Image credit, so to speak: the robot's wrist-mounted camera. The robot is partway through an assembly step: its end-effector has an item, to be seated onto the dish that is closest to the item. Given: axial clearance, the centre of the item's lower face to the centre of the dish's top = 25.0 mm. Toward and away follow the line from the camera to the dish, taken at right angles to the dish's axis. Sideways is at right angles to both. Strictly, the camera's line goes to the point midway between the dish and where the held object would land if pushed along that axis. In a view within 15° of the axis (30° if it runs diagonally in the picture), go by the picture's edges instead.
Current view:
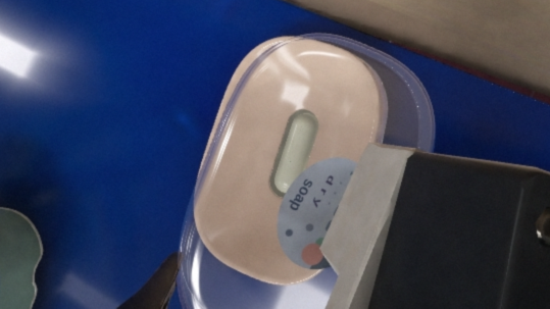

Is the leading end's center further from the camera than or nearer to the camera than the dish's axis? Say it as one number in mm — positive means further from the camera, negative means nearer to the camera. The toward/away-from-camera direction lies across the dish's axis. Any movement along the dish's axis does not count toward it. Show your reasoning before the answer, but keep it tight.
Leading end at [310, 184], dish at [283, 156]
Gap along the axis ≈ 25.0 mm
Pushed straight on, it lands at [322, 177]
Its miss has a component of 29.3 px nearer to the camera
Scale that way ≈ 1.84 px/mm
Offset = 29.3 / 1.84 = 15.9 mm
Final answer: -15.9

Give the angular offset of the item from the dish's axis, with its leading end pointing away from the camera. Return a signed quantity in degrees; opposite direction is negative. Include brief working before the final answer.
Leading end at [310, 184]
20 mm back along its center line: [320, 197]
If it were straight, that would be at [298, 193]
The difference has a component of 17.4 px nearer to the camera
At about 2.44 px/mm, that's 17.4 / 2.44 = 7.1 mm
Its back end leans asin(7.1 / 20) = 21° that way, so its leading end points further from the camera
Final answer: 21

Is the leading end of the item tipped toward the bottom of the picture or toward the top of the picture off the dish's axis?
up
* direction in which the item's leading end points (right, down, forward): [-0.26, 0.01, 0.97]
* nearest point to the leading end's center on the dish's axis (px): [265, 160]
